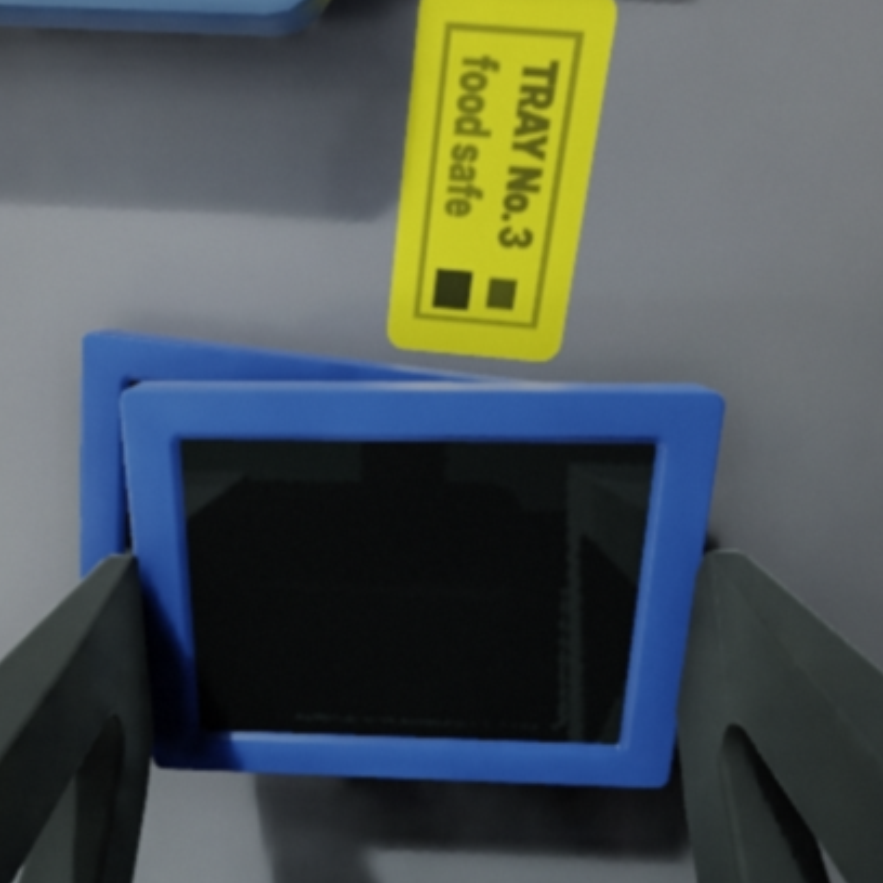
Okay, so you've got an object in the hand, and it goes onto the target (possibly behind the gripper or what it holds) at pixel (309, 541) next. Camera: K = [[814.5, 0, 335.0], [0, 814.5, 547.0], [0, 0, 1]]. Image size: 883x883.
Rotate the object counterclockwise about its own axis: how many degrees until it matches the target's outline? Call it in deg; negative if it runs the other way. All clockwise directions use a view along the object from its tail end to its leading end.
-7
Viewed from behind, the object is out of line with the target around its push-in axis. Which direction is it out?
Counterclockwise
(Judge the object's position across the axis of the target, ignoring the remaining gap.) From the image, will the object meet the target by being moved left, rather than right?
Yes
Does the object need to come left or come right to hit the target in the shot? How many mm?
Left, 11.3 mm
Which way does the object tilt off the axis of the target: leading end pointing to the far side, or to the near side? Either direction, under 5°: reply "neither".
neither
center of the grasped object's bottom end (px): (408, 579)
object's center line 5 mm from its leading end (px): (409, 598)
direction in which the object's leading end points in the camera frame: [0.07, -0.33, 0.94]
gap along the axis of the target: 8.4 mm
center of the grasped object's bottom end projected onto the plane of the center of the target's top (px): (408, 552)
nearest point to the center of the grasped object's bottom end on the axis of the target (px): (300, 567)
